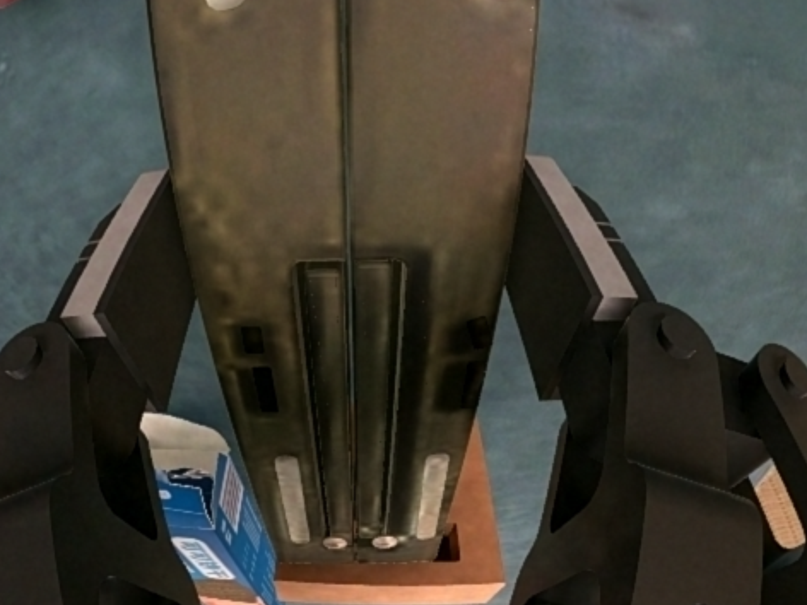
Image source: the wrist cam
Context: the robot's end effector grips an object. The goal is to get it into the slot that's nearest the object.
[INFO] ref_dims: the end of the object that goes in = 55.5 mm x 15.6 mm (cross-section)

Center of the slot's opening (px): x=384, y=541
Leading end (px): x=355, y=545
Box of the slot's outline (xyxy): [306, 518, 460, 561]
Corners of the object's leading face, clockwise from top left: x=280, y=525, x=431, y=524, x=435, y=562, x=276, y=563
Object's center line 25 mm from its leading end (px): x=354, y=509
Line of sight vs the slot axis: 25.1 degrees
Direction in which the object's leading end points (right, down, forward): [0.02, 0.75, 0.66]
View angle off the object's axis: 26.9 degrees
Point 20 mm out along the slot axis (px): x=392, y=516
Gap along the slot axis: 3.5 mm
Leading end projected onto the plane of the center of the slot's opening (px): x=355, y=548
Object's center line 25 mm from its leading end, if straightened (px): x=361, y=513
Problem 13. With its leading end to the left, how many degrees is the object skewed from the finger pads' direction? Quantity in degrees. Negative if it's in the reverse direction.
1.1
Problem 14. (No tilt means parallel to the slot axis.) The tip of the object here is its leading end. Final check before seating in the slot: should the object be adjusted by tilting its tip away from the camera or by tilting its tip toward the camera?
It should be adjusted by tilting its tip 2.2° away from the camera.
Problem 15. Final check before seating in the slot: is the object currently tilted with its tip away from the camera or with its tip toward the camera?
It is tilted with its tip 2.2° toward the camera.
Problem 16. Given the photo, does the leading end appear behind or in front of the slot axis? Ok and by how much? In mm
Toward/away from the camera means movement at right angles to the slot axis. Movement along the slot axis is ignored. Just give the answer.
5.8 mm in front
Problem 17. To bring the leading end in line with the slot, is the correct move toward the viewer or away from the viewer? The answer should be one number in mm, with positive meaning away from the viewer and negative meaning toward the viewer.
5.8
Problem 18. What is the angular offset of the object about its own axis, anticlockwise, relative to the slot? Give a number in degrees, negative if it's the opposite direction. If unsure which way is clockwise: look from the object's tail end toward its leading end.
0.9
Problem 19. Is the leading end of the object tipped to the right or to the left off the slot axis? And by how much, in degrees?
5.5 degrees right
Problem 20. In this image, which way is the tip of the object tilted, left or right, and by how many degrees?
Right, 5.5 degrees
